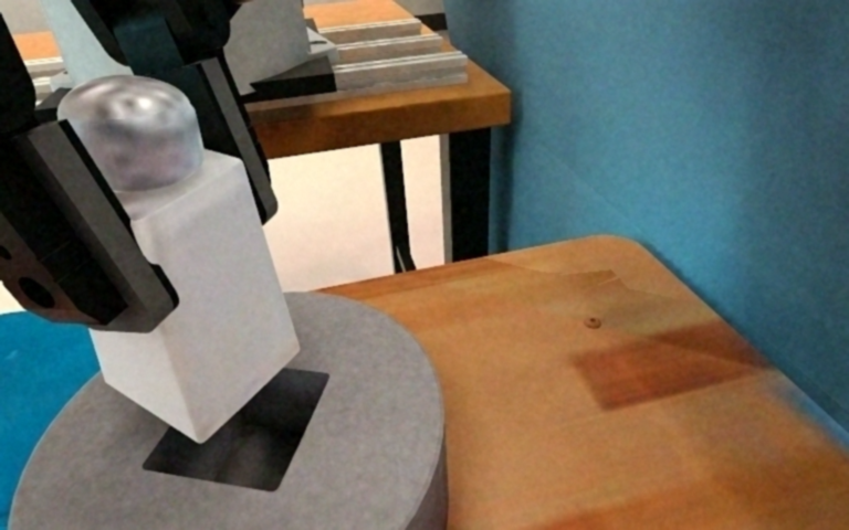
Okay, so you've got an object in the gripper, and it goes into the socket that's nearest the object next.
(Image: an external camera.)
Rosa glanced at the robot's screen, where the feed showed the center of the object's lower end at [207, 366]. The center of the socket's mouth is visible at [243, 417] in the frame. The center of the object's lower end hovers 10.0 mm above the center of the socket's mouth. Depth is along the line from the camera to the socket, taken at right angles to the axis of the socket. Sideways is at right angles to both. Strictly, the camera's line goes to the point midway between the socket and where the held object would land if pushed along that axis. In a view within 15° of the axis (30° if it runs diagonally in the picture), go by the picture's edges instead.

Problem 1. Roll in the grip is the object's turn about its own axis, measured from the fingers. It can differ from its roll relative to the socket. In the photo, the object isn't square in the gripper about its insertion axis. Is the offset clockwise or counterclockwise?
Clockwise
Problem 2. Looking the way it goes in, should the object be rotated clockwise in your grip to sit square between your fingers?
No
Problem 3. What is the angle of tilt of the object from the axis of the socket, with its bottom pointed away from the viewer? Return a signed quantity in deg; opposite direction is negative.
5
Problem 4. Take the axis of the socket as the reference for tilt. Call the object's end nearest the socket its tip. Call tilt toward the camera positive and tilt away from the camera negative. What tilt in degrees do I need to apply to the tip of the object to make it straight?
+5°
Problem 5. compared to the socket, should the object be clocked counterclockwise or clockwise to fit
counterclockwise
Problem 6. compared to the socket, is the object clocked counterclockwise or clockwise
clockwise
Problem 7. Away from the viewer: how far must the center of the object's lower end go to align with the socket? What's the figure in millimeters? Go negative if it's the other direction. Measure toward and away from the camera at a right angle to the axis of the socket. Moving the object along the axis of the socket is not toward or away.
-13
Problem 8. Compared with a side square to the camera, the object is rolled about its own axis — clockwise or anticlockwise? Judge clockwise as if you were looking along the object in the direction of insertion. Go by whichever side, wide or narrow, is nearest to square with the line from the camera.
Anticlockwise
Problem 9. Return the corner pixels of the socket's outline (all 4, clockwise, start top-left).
[217, 359], [331, 373], [276, 493], [139, 468]
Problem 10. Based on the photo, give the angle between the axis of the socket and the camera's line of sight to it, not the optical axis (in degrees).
43°
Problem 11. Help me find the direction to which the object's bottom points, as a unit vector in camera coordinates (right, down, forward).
[-0.05, 0.79, 0.61]
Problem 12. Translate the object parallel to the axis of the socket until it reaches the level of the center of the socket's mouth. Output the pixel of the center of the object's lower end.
[219, 390]
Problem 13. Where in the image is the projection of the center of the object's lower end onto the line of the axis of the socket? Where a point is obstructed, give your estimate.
[232, 392]
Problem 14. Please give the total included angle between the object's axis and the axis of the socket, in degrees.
7°
